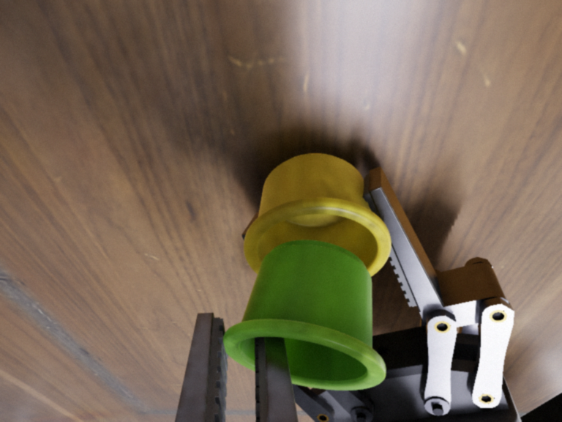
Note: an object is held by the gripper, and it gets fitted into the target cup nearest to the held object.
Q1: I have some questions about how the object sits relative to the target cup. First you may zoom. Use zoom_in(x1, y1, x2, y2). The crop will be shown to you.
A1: zoom_in(190, 150, 450, 410)
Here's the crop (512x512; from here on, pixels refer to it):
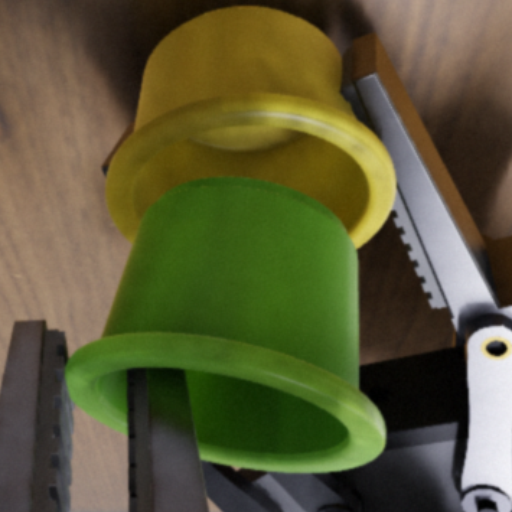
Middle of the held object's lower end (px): (248, 232)
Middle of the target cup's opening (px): (248, 206)
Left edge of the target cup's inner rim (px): (130, 213)
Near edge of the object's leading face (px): (243, 176)
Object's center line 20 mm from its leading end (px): (231, 335)
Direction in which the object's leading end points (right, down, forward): [0.20, -0.77, 0.61]
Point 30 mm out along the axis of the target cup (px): (258, 357)
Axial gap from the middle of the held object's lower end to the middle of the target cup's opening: 6.1 mm
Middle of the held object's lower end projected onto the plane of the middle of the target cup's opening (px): (246, 206)
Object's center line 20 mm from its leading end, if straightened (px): (255, 334)
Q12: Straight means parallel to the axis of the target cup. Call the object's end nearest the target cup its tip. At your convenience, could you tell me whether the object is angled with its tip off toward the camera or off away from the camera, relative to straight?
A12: Toward
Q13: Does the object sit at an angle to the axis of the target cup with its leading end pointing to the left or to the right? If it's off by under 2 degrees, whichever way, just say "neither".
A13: Right
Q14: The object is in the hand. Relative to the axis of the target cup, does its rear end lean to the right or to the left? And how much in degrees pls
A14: 11.3 degrees left
